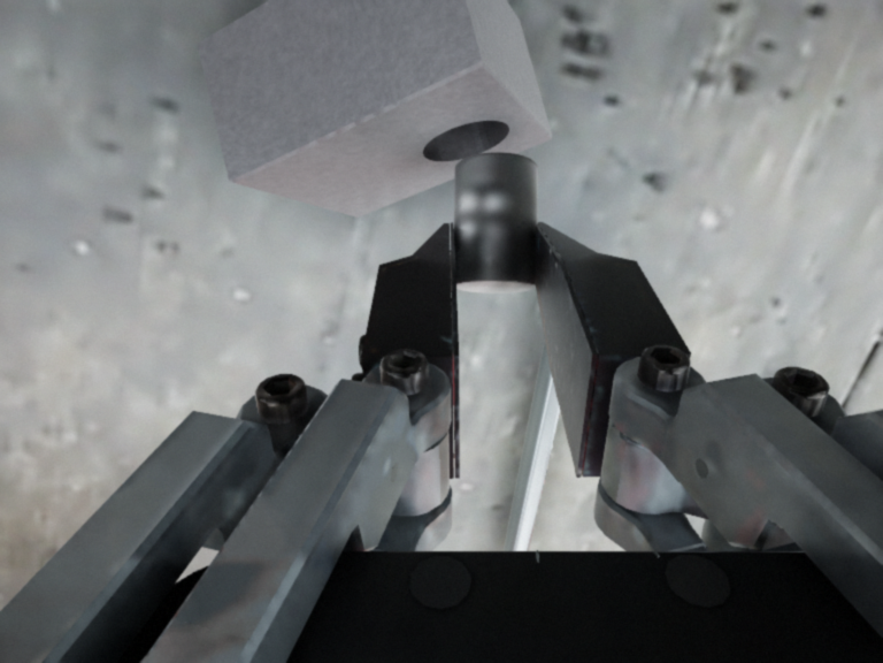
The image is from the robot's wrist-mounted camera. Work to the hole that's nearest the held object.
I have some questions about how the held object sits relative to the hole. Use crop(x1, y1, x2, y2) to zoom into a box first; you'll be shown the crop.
crop(360, 100, 650, 390)
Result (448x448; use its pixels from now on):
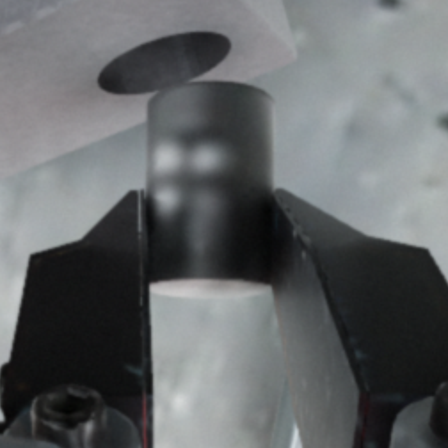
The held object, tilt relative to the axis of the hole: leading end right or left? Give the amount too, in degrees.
Right, 15°
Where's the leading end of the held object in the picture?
[210, 101]
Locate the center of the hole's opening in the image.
[164, 65]
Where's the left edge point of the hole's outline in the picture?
[98, 85]
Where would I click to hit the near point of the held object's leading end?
[206, 79]
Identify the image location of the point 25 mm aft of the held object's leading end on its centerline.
[208, 288]
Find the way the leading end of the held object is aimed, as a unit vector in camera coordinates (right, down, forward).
[0.02, -1.00, 0.07]
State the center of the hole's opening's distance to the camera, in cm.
13.9 cm
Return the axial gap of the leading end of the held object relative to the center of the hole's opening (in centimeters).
0.72 cm
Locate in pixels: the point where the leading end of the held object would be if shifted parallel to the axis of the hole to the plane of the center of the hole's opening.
[196, 50]
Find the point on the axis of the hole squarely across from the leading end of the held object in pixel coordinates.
[177, 115]
